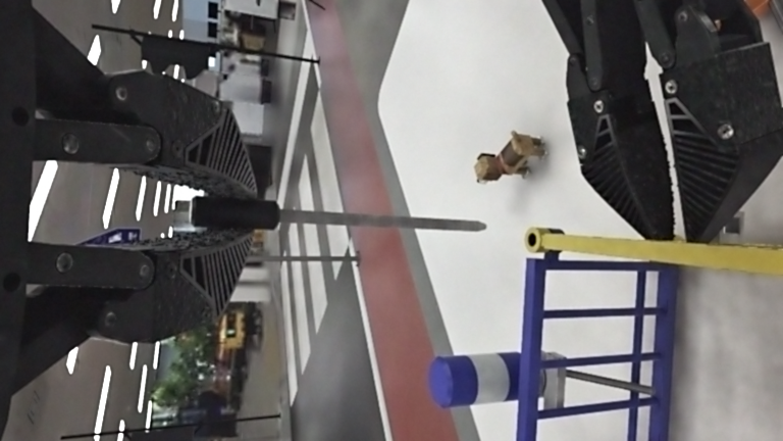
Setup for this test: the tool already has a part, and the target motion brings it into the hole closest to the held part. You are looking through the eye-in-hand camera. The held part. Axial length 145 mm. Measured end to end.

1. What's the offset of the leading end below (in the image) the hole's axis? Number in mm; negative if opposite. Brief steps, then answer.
Leading end at (485, 226), hole at (532, 239)
Gap along the axis ≈ 26.9 mm
Pushed straight in, it lands at (527, 228)
Its miss has a component of 11.0 px up in the image
Scale that way ≈ 1.83 px/mm
Offset = 11.0 / 1.83 = 6.0 mm
So: -6.0
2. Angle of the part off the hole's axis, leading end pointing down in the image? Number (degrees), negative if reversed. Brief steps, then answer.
Leading end at (485, 226)
50 mm back along its center line: (401, 222)
If it were straight, that would be at (397, 222)
The difference has a component of 0.4 px up in the image
At about 2.04 px/mm, that's 0.4 / 2.04 = 0.2 mm
Its back end leans asin(0.2 / 50) = 0° that way
So: 0
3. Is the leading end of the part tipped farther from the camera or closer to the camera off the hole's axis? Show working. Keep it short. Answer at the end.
Leading end at (485, 226)
50 mm back along its center line: (401, 222)
If it were straight, that would be at (397, 222)
The difference has a component of 2.9 px closer to the camera
At about 0.76 px/mm, that's 2.9 / 0.76 = 3.8 mm
Its back end leans asin(3.8 / 50) = 4° that way, so its leading end points farther from the camera
So: farther
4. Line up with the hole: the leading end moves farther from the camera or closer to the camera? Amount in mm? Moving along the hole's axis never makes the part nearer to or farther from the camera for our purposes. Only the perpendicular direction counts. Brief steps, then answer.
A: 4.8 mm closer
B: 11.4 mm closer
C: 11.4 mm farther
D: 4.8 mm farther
Leading end at (485, 226), hole at (532, 239)
Gap along the axis ≈ 26.9 mm
Pushed straight in, it lands at (527, 228)
Its miss has a component of 5.5 px farther from the camera
Scale that way ≈ 1.15 px/mm
Offset = 5.5 / 1.15 = 4.8 mm
So: A
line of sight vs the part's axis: 54°
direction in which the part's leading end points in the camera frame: [0.90, 0.05, 0.43]
